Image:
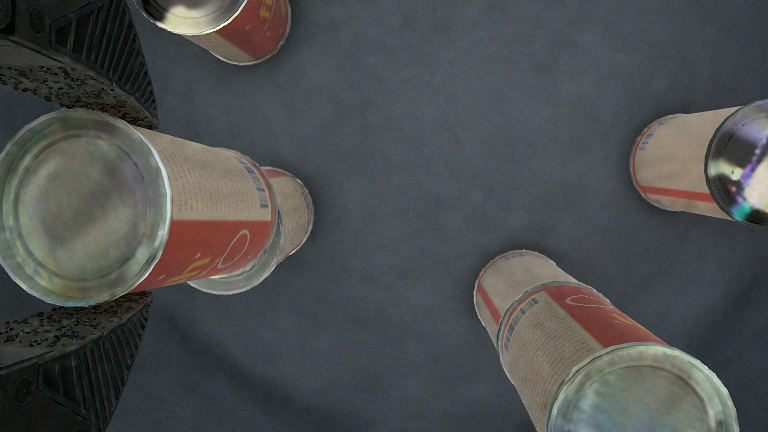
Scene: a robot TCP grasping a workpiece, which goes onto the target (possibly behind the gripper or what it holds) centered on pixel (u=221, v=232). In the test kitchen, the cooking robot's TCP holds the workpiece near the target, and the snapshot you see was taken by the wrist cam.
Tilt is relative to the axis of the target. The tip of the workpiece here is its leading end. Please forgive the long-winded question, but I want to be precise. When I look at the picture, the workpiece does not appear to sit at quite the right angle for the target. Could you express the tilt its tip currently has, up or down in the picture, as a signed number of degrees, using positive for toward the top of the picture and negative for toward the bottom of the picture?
-7.8°
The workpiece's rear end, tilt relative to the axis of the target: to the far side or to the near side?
Far side
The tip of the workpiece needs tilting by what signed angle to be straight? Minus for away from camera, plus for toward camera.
-4.9°
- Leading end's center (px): (216, 212)
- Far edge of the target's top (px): (162, 253)
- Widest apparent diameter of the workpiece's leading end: 129 px
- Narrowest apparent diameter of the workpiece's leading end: 122 px
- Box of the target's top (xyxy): [159, 169, 283, 294]
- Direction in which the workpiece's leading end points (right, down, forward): [0.15, 0.01, 0.99]
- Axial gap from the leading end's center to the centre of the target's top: 6.6 mm
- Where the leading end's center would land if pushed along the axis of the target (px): (220, 211)
